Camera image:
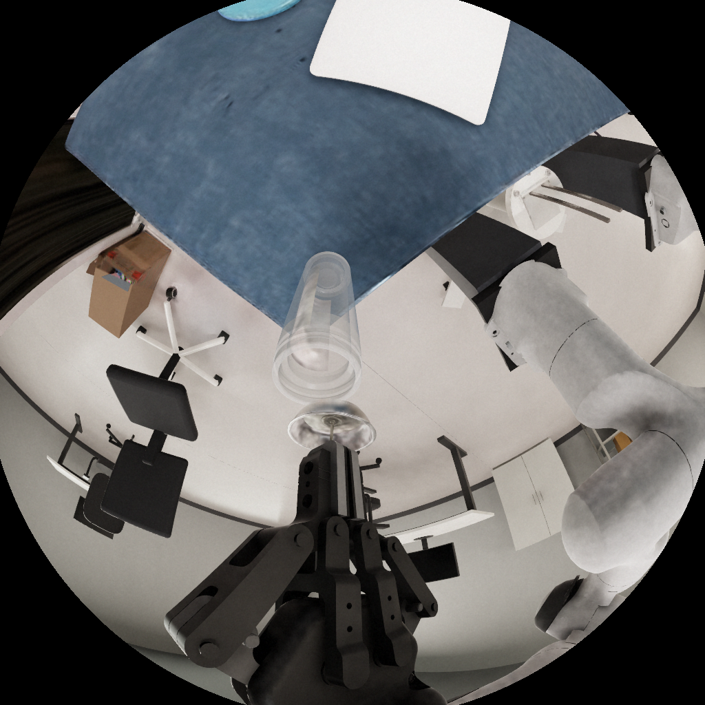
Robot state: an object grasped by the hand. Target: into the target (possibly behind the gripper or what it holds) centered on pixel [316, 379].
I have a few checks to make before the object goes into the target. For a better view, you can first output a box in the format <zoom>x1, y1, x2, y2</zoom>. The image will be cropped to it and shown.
<zoom>210, 270, 400, 460</zoom>
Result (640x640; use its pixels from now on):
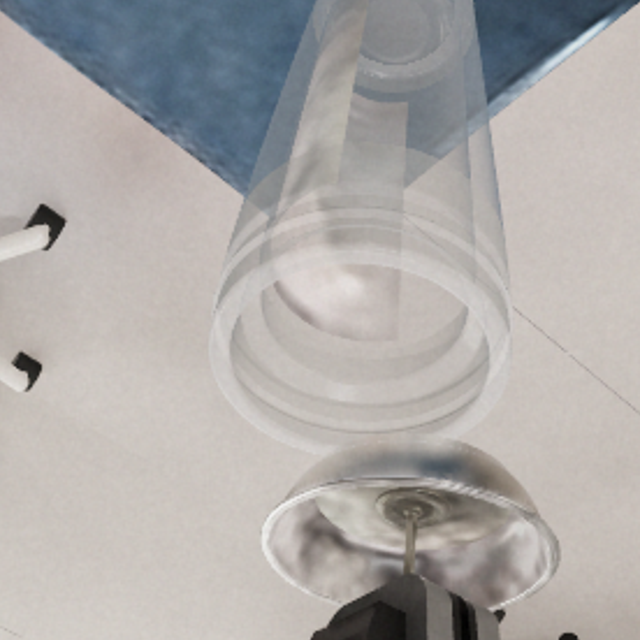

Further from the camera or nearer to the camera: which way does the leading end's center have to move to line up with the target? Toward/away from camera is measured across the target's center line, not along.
further

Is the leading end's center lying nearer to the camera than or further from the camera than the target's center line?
nearer

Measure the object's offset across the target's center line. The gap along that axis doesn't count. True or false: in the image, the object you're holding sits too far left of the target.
False

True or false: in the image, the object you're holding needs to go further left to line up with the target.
True

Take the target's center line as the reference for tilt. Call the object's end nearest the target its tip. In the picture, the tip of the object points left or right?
right

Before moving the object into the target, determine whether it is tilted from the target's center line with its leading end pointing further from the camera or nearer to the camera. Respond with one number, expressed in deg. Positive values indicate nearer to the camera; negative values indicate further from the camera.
+4

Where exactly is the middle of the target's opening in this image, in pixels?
(359, 368)

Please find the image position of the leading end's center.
(414, 482)

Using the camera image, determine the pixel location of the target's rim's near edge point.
(359, 264)

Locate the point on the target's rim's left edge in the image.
(227, 363)

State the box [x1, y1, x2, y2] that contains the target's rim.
[228, 265, 491, 450]

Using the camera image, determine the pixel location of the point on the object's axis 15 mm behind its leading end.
(409, 561)

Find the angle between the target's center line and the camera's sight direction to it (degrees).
46 degrees

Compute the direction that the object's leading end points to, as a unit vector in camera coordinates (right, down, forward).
[0.01, -0.69, 0.73]

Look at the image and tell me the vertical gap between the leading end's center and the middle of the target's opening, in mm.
34 mm

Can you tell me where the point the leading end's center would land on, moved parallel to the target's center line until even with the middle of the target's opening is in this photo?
(413, 340)

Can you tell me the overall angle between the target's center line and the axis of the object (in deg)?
5 degrees
